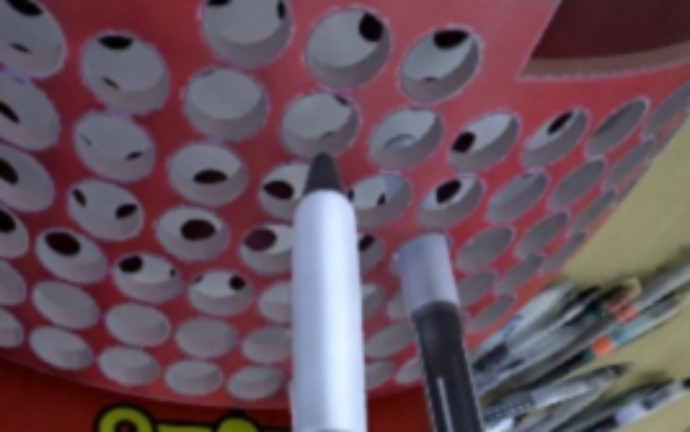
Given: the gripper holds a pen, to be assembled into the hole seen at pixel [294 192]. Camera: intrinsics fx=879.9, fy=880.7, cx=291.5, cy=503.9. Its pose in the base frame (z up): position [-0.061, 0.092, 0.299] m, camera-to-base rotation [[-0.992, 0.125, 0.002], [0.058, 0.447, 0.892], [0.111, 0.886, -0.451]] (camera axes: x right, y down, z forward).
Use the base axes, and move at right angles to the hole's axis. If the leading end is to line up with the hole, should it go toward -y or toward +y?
+y
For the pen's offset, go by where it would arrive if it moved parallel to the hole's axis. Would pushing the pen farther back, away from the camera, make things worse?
No
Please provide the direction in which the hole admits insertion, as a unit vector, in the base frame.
[0.00, 0.00, -1.00]
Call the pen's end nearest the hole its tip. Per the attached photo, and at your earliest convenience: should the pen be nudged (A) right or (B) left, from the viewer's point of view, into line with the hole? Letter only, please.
B
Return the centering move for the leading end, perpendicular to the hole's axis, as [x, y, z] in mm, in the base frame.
[5.2, 9.7, 0.0]
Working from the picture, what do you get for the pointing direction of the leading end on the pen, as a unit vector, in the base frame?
[-0.11, -0.02, -0.99]
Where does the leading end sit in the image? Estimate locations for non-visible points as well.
(322, 157)
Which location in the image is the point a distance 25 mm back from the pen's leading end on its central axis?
(325, 272)
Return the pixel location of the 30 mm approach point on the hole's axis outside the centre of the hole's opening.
(314, 321)
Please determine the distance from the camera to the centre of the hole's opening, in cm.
17.2 cm
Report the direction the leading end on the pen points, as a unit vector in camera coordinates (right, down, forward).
[0.00, -0.90, 0.43]
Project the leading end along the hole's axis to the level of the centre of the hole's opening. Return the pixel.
(320, 146)
